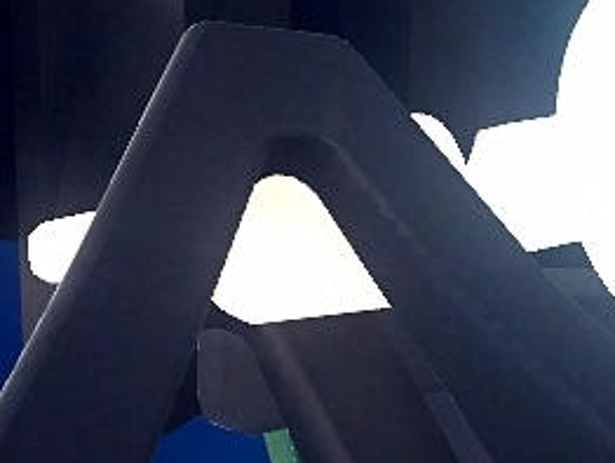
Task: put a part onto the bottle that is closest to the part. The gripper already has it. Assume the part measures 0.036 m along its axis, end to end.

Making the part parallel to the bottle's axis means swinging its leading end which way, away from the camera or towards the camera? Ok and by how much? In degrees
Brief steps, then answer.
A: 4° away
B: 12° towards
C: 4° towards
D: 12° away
If it were straight, the part would be seen about 57° from end-on
It's seen about 61° from end-on
Its back end leans 61 - 57 = 4° away from the camera, so its leading end points towards the camera
Answer: A
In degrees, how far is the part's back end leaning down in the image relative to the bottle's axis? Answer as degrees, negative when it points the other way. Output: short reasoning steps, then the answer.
Leading end at [427, 207]
30 mm back along its center line: [106, 246]
If it were straight, that would be at [120, 266]
The difference has a component of 23.0 px up in the image
At about 12.34 px/mm, that's 23.0 / 12.34 = 1.9 mm
Its back end leans asin(1.9 / 30) = 4° that way, so its leading end points down in the image
Answer: -4
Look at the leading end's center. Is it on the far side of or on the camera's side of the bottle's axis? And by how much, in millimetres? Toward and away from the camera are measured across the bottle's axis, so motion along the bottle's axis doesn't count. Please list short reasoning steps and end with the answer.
Leading end at [427, 207], bottle at [504, 190]
Gap along the axis ≈ 10.7 mm
Pushed straight on, it lands at [519, 189]
Its miss has a component of 15.0 px towards the camera
Scale that way ≈ 6.16 px/mm
Offset = 15.0 / 6.16 = 2.4 mm
Answer: camera's side, 2.4 mm
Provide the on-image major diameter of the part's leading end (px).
188 px
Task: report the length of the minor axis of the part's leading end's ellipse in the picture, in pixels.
90 px
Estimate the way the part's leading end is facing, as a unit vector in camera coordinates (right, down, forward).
[0.84, -0.09, 0.53]
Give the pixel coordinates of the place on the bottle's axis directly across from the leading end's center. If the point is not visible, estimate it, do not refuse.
[412, 208]
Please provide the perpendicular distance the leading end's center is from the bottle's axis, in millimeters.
2.4 mm
